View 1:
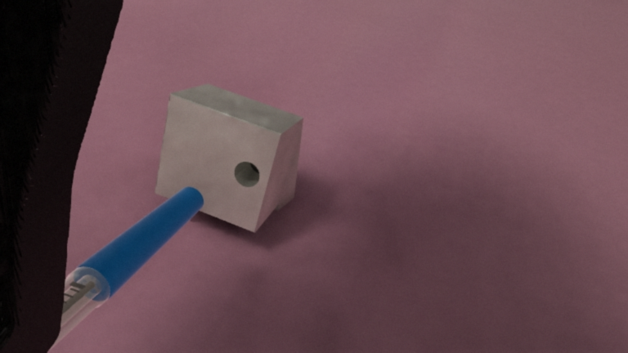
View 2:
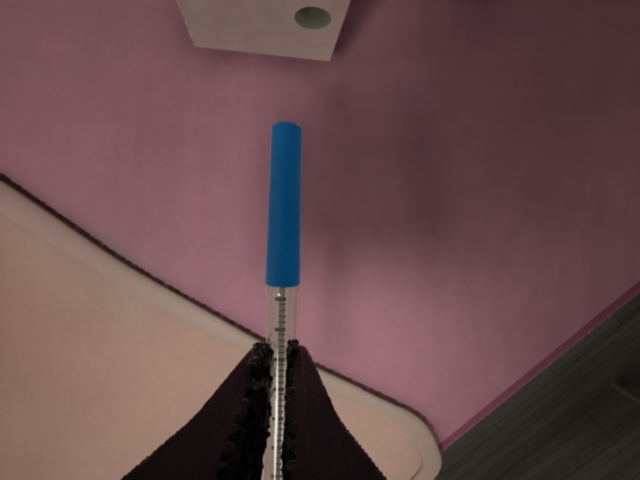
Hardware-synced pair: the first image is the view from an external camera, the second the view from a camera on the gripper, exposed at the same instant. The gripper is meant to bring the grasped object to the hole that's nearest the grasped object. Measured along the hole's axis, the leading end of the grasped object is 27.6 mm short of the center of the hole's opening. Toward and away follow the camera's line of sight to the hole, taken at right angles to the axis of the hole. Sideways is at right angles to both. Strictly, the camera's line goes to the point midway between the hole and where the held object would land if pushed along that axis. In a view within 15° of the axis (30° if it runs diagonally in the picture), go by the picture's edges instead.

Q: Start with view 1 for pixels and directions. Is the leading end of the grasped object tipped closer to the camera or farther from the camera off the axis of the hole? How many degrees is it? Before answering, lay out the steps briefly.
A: If it were straight, the grasped object would be seen about 37° from end-on
It's seen about 40° from end-on
Its back end leans 40 - 37 = 3° farther from the camera, so its leading end points closer to the camera
Answer: 3° closer
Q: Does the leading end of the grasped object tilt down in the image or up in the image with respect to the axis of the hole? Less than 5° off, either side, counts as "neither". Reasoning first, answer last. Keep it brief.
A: Leading end at (192, 197)
30 mm back along its center line: (126, 254)
If it were straight, that would be at (125, 247)
The difference has a component of 6.3 px down in the image
At about 4.47 px/mm, that's 6.3 / 4.47 = 1.4 mm
Its back end leans asin(1.4 / 30) = 3° that way, so its leading end points up in the image
Answer: neither
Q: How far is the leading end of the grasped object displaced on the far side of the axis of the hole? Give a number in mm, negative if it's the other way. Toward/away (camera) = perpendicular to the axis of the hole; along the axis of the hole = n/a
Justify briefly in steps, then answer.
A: View 1: leading end at (192, 197), hole at (246, 174)
View 2: leading end at (286, 124), hole at (312, 18)
Let g be the gap along the axis, d the offset away from view 1's camera, and s the offset downward in view 1
s ≈ -4.7 mm
In view 1 it looks 16.3 mm out along the axis: 0.49 g + 0.87 d + 0.03 s = 16.3
In view 2 it looks 23.3 mm out along the axis: 0.85 g + 0.4 d + 0.33 s = 23.3
Solving: g = 27.7 mm, d = 3.3 mm
Answer: 3.3
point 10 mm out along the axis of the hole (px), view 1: (235, 184)
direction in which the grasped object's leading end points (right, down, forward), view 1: [0.24, -0.38, 0.89]
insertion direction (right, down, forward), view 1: [0.24, -0.32, 0.92]
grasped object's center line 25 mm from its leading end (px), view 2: (284, 223)
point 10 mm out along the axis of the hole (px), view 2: (311, 57)
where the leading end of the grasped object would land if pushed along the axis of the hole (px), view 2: (290, 15)
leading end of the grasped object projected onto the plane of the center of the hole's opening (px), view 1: (232, 168)
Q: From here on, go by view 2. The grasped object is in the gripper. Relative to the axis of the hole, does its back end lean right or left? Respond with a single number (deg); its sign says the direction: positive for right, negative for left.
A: 0
